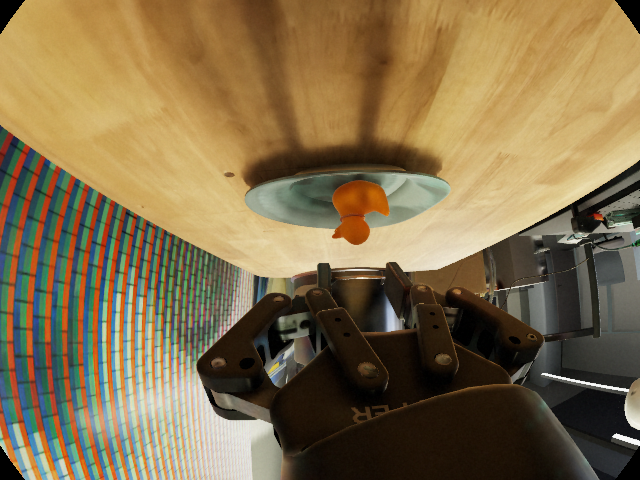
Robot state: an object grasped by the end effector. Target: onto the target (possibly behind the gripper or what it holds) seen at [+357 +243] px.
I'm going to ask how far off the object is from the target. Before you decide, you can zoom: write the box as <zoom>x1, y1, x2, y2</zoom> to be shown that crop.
<zoom>260, 210, 420, 370</zoom>
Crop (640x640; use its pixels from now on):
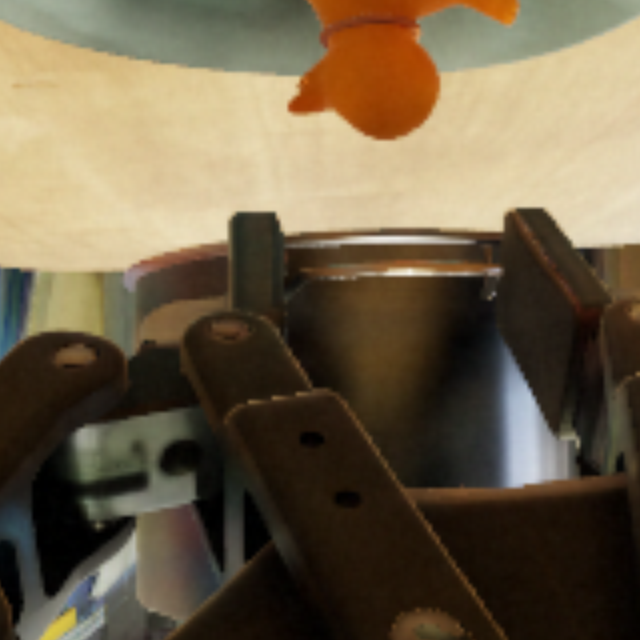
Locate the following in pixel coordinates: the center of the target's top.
(388, 132)
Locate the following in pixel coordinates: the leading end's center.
(349, 274)
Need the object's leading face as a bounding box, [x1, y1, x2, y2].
[122, 224, 575, 306]
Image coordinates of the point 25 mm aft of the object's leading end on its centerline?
(354, 391)
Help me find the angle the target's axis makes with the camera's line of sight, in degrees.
76 degrees
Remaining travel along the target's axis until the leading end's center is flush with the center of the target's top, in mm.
28.0 mm
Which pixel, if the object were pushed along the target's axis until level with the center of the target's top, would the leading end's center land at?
(343, 146)
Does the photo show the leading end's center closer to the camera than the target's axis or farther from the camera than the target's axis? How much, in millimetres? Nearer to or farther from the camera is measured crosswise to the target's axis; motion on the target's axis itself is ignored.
Can't tell exactly from this view: somewhere between 3.0 mm farther and 18.0 mm farther. I'd look again from closer, or from another side.
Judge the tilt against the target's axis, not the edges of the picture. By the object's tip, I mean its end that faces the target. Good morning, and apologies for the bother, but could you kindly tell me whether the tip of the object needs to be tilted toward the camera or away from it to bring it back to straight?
Toward
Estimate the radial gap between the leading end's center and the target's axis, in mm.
13.5 mm
